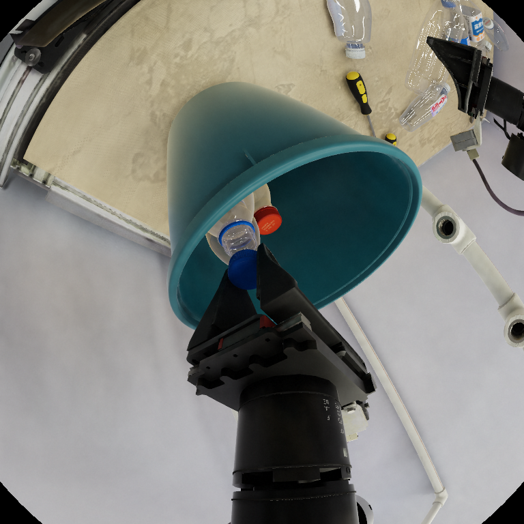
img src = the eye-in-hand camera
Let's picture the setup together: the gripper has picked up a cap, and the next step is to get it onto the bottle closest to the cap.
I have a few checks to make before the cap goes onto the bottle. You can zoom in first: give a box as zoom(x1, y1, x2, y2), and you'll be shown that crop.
zoom(200, 210, 300, 310)
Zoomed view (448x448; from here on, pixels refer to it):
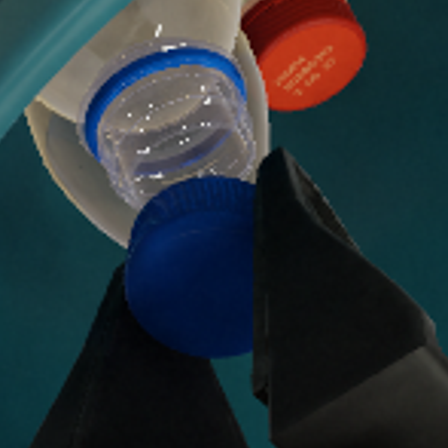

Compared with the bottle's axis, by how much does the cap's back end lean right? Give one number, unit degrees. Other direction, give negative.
-16

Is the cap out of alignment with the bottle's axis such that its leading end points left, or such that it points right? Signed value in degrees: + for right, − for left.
16

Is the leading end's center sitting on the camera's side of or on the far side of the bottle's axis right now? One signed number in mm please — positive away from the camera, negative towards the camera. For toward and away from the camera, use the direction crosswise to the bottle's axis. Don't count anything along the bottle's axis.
8

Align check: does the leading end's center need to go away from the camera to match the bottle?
no
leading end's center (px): [216, 249]
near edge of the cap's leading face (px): [196, 176]
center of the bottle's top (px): [190, 172]
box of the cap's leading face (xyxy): [129, 175, 302, 317]
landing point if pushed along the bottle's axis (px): [194, 200]
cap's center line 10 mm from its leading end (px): [213, 284]

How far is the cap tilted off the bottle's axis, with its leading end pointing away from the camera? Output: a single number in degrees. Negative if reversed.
26
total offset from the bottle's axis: 9 mm
